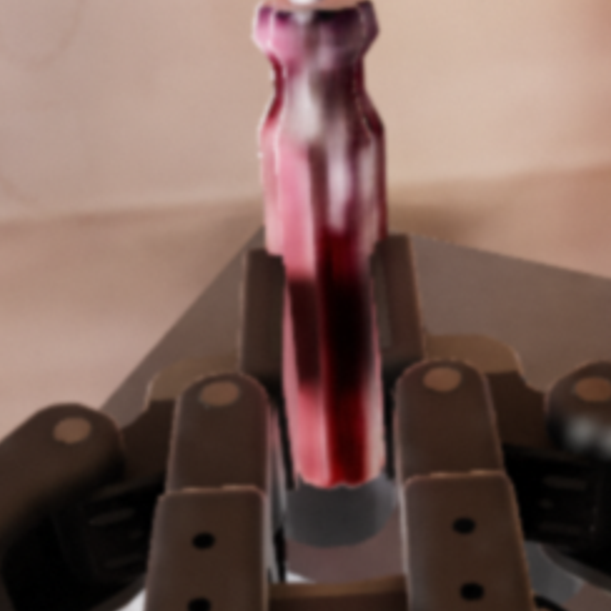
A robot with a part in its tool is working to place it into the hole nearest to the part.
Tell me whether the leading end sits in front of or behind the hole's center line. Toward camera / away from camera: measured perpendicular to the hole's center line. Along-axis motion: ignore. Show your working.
Leading end at x=339, y=465, hole at x=331, y=499
Gap along the axis ≈ 3.0 mm
Pushed straight in, it lands at x=340, y=476
Its miss has a component of 21.9 px away from the viewer
Scale that way ≈ 4.12 px/mm
Offset = 21.9 / 4.12 = 5.3 mm
=> Behind
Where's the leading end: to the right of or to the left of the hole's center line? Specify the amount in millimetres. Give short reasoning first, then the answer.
Leading end at x=339, y=465, hole at x=331, y=499
Gap along the axis ≈ 3.0 mm
Pushed straight in, it lands at x=340, y=476
Its miss has a component of 10.4 px to the right
Scale that way ≈ 5.53 px/mm
Offset = 10.4 / 5.53 = 1.9 mm
=> Right, 1.9 mm
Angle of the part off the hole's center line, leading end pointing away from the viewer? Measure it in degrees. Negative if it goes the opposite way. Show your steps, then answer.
If it were straight, the part would be seen about 42° from end-on
It's seen about 53° from end-on
Its rear end leans 53 - 42 = 11° away from the viewer, so its leading end points toward the viewer
=> -11
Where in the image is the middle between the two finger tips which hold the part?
x=331, y=291
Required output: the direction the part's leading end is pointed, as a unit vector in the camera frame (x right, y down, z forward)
[0.07, 0.92, 0.39]
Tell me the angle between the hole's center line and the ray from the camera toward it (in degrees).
41 degrees
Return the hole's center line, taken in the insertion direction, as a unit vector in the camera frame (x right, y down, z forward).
[0.07, 0.82, 0.56]
